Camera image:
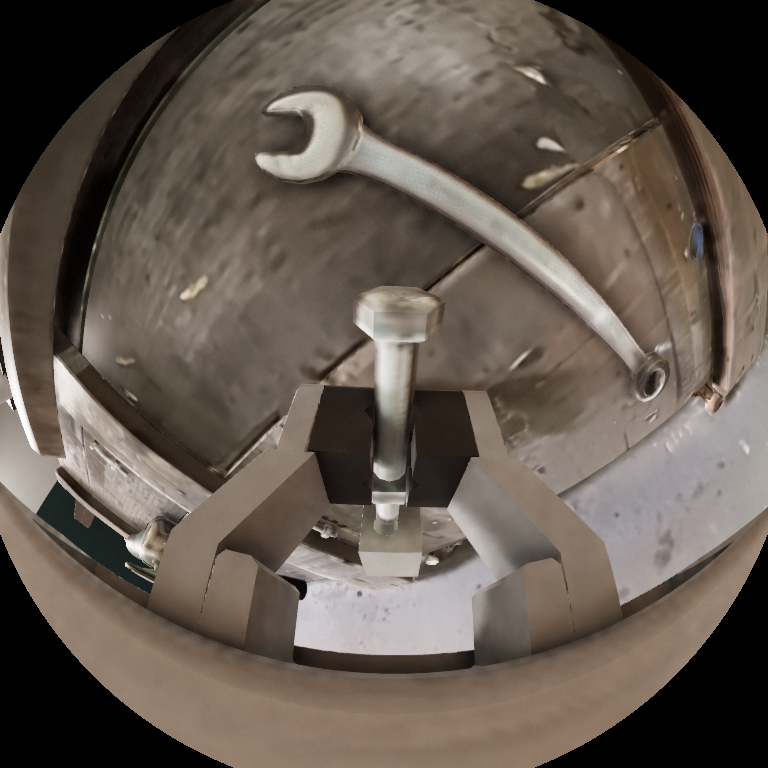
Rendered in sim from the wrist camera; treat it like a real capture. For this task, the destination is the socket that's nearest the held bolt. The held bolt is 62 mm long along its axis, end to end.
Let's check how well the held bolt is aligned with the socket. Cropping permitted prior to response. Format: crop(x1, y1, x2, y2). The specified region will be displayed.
crop(330, 450, 440, 560)
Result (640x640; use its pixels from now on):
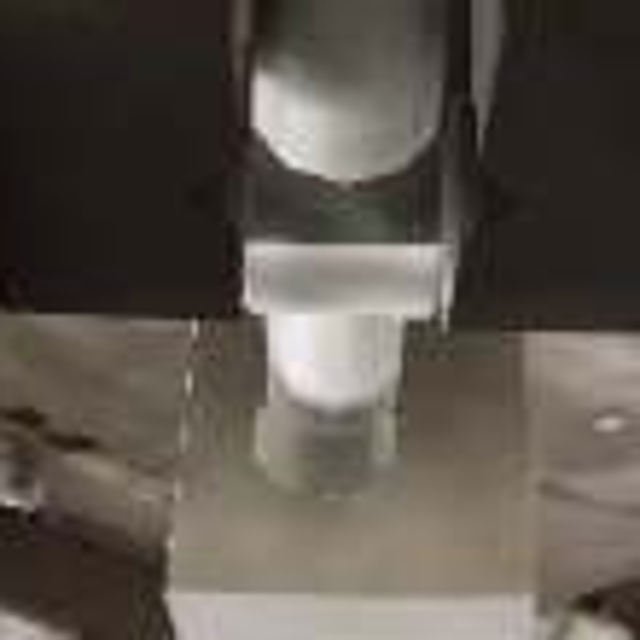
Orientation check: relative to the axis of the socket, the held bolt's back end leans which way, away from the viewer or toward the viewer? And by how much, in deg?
0°
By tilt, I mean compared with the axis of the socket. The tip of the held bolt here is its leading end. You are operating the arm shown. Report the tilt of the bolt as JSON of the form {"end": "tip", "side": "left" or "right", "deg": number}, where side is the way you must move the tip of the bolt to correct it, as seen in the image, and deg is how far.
{"end": "tip", "side": "right", "deg": 4}
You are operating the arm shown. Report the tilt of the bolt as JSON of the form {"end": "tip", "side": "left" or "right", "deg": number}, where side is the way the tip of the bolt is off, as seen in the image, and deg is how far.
{"end": "tip", "side": "left", "deg": 4}
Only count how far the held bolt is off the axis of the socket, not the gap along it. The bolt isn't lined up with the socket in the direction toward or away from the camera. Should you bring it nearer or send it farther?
Nearer
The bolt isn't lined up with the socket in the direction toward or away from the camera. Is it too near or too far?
Too far
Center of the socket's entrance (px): (325, 436)
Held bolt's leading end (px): (331, 389)
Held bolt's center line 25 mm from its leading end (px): (348, 68)
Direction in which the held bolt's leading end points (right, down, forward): [-0.02, 0.83, 0.56]
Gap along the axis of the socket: 0.4 cm
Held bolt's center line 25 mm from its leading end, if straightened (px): (307, 72)
